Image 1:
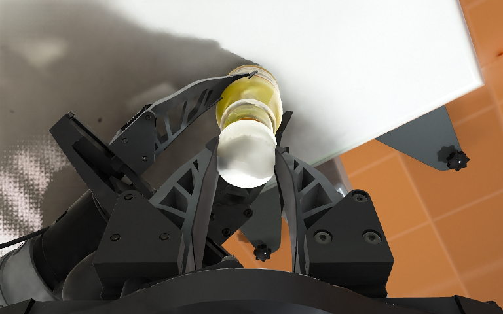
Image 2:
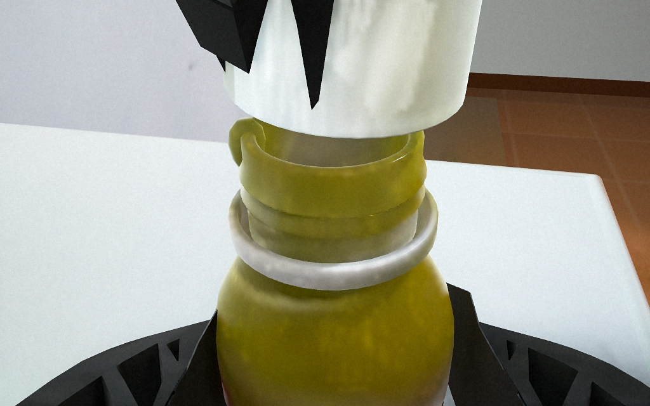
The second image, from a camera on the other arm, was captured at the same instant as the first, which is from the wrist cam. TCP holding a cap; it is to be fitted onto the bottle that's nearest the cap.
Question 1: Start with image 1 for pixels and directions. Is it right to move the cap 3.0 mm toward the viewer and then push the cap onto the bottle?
No. Tilt the cap's tail end 3.4° toward the viewer, pivoting on its leading end. Then make that move, and push it straight on.
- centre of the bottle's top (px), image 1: (246, 136)
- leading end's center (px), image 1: (246, 146)
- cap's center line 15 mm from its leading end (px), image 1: (246, 161)
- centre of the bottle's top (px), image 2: (325, 125)
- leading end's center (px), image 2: (343, 83)
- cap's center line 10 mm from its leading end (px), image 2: (349, 6)
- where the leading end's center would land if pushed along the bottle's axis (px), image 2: (343, 131)
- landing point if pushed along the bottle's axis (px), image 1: (247, 141)

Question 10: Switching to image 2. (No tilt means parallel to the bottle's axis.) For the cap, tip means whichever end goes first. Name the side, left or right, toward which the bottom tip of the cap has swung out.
left

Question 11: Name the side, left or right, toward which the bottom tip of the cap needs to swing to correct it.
right
